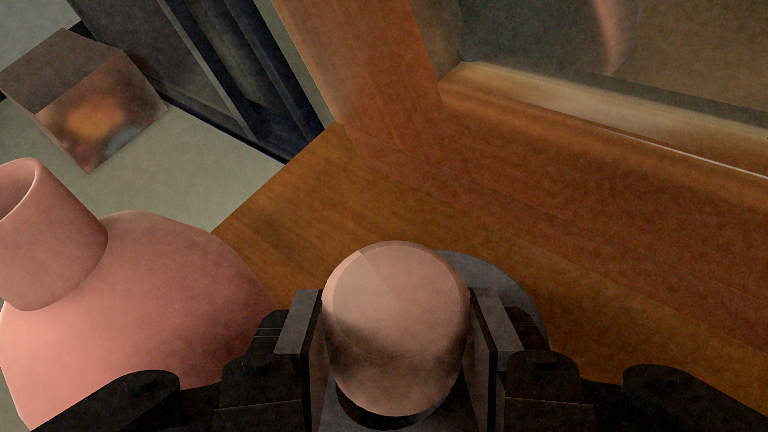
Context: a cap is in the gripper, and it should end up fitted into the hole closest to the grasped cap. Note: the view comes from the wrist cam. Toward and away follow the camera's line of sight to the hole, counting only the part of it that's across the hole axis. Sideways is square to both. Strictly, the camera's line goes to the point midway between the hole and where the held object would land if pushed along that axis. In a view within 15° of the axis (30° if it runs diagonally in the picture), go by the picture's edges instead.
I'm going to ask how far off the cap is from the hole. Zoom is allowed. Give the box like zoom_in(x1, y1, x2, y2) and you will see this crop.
zoom_in(270, 172, 530, 432)
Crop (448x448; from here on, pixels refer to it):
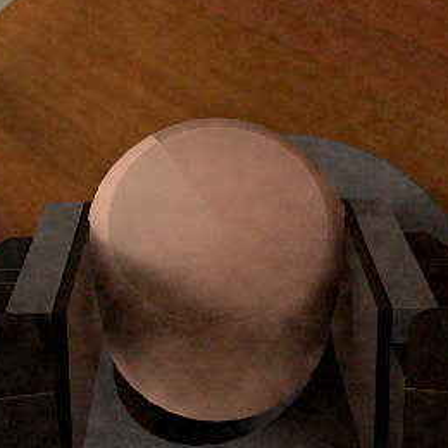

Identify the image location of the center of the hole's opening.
x=216, y=337

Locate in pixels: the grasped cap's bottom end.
x=215, y=306

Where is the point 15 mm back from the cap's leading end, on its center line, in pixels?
x=216, y=262

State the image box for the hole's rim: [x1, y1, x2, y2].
[112, 242, 325, 446]

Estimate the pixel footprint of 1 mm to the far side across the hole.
5.4

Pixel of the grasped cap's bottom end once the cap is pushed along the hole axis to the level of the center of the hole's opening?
x=234, y=335

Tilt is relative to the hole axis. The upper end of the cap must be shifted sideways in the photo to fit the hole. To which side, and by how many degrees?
Left, 13°

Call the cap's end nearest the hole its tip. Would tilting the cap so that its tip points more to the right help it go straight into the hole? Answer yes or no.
yes

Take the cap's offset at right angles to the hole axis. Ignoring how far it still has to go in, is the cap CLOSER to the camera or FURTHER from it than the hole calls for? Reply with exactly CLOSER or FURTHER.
CLOSER

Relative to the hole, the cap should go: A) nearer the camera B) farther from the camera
B

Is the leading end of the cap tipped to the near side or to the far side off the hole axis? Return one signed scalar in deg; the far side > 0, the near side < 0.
19
